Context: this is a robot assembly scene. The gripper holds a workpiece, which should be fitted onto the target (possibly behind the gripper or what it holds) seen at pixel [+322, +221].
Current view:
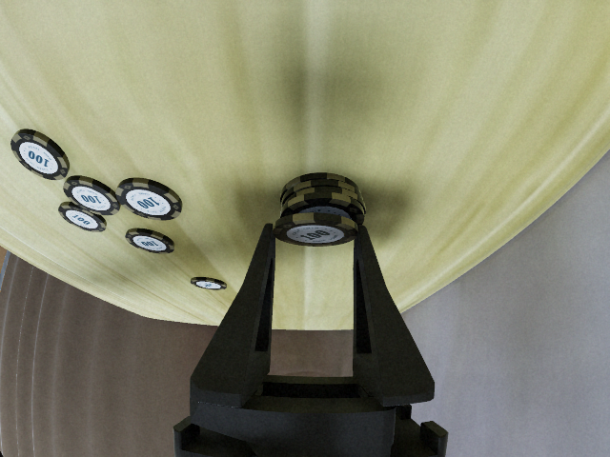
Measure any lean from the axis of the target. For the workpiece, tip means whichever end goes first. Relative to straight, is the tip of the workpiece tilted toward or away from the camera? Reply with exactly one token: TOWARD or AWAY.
TOWARD

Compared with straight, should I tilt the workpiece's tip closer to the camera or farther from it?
Farther from the camera.

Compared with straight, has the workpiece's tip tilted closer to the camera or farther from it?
Closer to the camera.

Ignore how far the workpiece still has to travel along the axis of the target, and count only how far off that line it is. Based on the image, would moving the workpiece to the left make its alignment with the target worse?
Yes

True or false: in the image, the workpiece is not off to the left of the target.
False

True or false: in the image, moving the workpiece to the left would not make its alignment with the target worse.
False
